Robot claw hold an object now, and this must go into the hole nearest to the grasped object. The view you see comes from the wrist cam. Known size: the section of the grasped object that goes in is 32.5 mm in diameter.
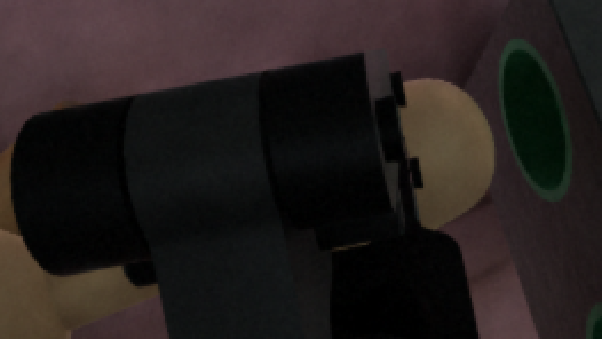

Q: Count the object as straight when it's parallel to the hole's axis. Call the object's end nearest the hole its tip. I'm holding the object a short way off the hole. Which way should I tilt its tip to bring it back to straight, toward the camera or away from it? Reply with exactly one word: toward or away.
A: toward
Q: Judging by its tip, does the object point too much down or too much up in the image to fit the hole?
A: up
